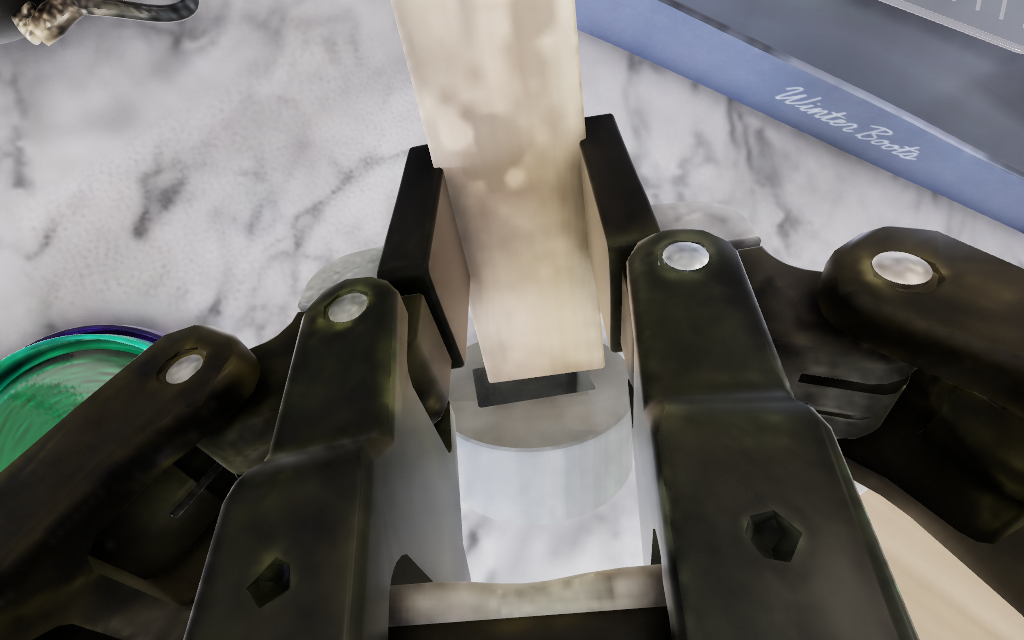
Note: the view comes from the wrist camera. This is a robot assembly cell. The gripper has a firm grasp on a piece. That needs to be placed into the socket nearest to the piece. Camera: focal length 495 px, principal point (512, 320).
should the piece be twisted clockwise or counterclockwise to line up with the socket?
counterclockwise
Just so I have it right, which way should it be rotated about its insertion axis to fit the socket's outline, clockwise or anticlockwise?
Anticlockwise
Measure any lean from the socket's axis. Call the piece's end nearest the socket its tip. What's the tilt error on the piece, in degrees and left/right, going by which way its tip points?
5° right
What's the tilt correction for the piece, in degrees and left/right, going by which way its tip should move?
5° left
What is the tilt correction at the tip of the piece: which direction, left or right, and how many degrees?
Left, 5°
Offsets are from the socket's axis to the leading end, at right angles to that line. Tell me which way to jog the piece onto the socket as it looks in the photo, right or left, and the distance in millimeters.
Left, 3.4 millimeters
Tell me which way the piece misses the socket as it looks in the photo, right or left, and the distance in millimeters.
Right, 3.4 millimeters
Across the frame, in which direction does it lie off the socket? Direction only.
right
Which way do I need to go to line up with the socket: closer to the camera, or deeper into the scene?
Deeper into the scene.
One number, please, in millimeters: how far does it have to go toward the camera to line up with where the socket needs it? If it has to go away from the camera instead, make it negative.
-1.5 mm
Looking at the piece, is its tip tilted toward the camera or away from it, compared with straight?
away
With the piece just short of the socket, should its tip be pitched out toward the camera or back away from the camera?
Out toward the camera
